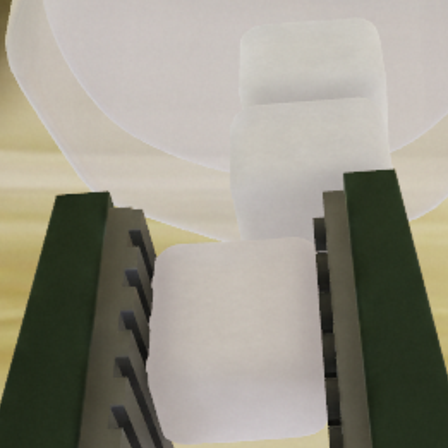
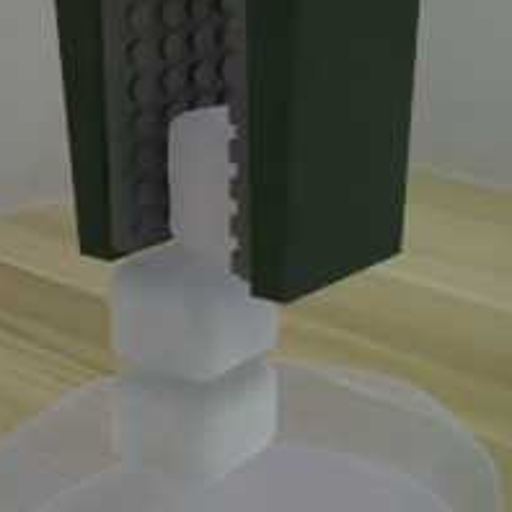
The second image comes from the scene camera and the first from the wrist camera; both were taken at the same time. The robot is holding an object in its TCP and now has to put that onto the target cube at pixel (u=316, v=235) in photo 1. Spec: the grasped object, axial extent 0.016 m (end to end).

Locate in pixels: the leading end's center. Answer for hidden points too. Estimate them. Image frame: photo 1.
(241, 267)

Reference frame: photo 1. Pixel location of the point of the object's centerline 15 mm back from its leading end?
(242, 406)

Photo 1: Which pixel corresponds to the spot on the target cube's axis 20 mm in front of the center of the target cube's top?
(328, 415)

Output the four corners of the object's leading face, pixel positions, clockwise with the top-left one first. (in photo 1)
(153, 234), (318, 225), (319, 296), (170, 305)

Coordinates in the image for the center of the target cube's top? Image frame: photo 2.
(192, 258)

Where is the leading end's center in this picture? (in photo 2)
(247, 248)

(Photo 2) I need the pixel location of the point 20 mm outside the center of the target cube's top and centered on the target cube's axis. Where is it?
(185, 98)

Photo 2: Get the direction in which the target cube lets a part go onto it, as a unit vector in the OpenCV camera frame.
[0.01, 0.96, 0.29]

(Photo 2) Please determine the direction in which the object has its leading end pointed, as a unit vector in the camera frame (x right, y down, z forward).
[-0.01, 0.97, 0.25]

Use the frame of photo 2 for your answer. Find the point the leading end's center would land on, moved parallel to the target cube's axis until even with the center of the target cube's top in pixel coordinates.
(247, 267)

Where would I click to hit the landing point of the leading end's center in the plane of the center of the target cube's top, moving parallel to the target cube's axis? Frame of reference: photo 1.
(241, 248)

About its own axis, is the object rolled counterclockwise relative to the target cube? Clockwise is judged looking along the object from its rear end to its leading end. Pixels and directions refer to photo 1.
No

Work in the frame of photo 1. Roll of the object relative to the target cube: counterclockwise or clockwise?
Clockwise

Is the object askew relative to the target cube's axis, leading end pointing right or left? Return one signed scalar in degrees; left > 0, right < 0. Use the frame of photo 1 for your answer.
1

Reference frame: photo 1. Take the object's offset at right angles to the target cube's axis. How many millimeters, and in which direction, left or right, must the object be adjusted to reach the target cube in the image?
8 mm, right

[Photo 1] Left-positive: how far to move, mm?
-8 mm

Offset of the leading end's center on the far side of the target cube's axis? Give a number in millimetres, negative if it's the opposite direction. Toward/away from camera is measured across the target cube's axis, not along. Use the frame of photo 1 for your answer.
2

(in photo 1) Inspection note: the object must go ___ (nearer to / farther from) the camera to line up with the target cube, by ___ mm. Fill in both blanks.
Nearer to, 2 mm

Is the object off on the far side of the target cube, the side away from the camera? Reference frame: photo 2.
No

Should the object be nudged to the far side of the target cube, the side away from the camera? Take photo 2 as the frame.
Yes
